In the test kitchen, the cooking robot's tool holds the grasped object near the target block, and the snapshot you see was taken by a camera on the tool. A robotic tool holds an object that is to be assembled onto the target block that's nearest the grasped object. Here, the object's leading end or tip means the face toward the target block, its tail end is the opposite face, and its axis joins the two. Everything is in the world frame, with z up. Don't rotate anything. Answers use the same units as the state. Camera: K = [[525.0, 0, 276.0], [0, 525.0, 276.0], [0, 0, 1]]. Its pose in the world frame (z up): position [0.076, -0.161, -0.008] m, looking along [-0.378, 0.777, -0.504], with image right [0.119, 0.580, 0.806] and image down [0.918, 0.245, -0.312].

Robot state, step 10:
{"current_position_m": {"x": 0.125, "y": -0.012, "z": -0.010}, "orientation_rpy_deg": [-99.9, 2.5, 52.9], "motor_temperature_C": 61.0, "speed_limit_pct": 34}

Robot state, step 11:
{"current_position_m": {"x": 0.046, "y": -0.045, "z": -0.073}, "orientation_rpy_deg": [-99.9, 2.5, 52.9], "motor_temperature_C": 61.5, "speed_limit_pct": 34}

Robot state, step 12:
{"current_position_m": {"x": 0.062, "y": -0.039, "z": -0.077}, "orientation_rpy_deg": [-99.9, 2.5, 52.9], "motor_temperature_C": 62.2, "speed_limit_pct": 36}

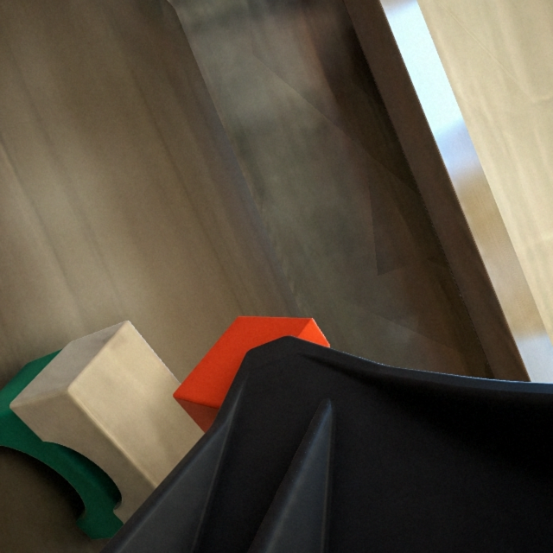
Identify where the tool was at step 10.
{"x": 0.125, "y": -0.012, "z": -0.010}
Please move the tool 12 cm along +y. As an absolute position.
{"x": 0.062, "y": 0.081, "z": -0.077}
